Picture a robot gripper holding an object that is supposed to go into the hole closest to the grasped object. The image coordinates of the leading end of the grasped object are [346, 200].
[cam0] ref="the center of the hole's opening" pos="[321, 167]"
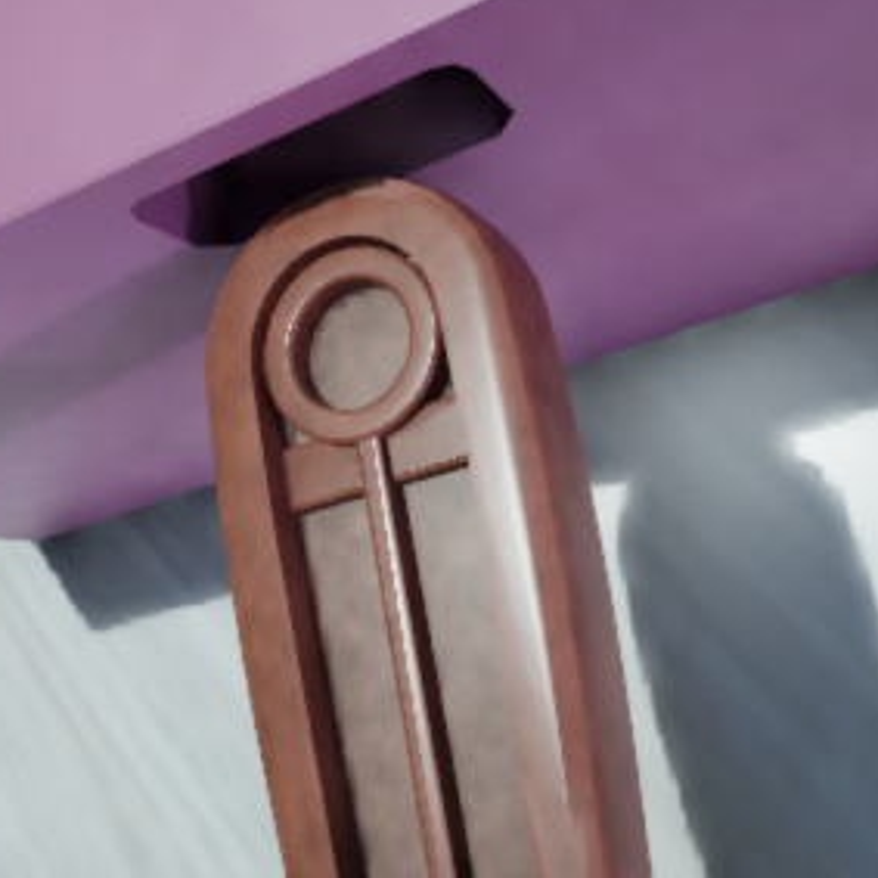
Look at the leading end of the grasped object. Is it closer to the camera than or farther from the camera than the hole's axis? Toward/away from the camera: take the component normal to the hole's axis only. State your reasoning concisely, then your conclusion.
Leading end at [346, 200], hole at [321, 167]
Gap along the axis ≈ 0.2 mm
Pushed straight in, it lands at [346, 197]
Its miss has a component of 34.4 px farther from the camera
Scale that way ≈ 5.53 px/mm
Offset = 34.4 / 5.53 = 6.2 mm
Final answer: Farther

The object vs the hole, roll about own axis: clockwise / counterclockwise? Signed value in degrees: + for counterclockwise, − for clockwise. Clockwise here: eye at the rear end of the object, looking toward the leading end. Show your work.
Across its leading end, its midline runs from [285, 224] to [410, 174]
Matched to the hole, that would run from [285, 224] to [410, 174]
So it's rolled about 0°
Final answer: 0

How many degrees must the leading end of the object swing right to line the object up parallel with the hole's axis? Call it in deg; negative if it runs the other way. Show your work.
Leading end at [346, 200]
50 mm back along its center line: [455, 822]
If it were straight, that would be at [470, 818]
The difference has a component of 15.0 px left
At about 13.89 px/mm, that's 15.0 / 13.89 = 1.1 mm
Its rear end leans asin(1.1 / 50) = 1° that way, so its leading end points right
Final answer: -1

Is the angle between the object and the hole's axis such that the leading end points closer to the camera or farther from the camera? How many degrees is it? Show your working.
If it were straight, the object would be seen about 64° from end-on
It's seen about 63° from end-on
Its rear end leans 64 - 63 = 1° closer to the camera, so its leading end points farther from the camera
Final answer: Farther, 1°
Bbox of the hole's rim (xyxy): [136, 65, 514, 246]
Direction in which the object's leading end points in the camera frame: [-0.17, -0.94, 0.30]
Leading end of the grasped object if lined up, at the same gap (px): [321, 169]
